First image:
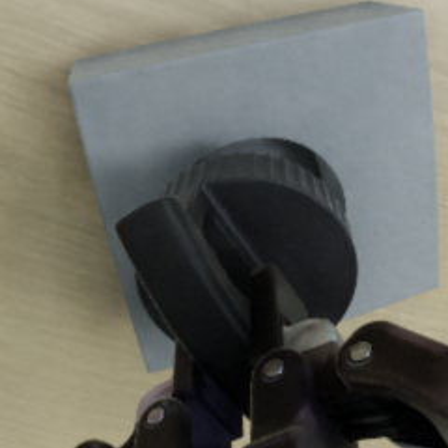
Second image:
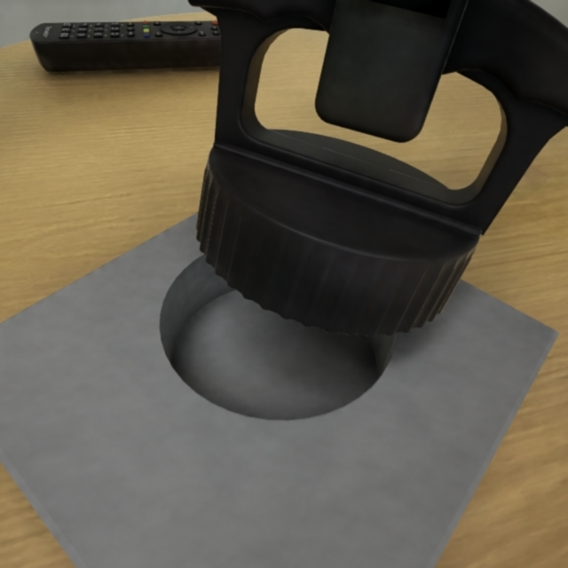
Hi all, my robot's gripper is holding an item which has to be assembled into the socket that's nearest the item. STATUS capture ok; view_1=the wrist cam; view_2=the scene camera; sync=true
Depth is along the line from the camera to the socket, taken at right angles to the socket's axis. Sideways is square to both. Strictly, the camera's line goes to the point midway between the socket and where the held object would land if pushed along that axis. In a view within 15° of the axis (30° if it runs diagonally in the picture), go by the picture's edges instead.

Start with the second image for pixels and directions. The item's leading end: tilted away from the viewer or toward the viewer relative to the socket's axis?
Toward
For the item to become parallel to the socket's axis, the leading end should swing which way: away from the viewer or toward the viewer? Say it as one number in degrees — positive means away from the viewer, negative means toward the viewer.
11
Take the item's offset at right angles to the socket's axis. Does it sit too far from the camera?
Yes.
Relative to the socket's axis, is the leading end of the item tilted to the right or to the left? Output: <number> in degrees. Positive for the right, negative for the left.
-9
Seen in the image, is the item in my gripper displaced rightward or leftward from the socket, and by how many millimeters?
Rightward, 10.3 mm
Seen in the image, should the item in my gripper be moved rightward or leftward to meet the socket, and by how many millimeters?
Leftward, 10.3 mm
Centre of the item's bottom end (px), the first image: [246, 247]
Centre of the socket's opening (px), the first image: [257, 227]
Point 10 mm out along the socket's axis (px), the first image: [264, 239]
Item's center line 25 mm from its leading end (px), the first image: [246, 288]
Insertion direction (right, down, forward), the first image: [-0.20, -0.18, 0.96]
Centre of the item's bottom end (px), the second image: [323, 249]
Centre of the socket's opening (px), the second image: [279, 311]
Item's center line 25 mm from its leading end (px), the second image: [352, 163]
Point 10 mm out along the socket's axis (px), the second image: [281, 289]
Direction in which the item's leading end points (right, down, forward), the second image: [-0.23, 0.79, 0.57]
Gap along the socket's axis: 23.6 mm
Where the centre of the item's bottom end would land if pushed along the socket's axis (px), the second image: [314, 306]
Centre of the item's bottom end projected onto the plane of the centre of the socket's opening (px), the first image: [231, 219]
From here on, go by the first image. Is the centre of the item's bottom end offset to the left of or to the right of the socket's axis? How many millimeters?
Left, 6.9 mm
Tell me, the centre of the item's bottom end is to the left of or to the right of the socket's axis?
Left
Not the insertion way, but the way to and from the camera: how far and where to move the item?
8.6 mm farther from the camera
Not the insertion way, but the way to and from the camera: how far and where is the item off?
8.6 mm too close to the camera
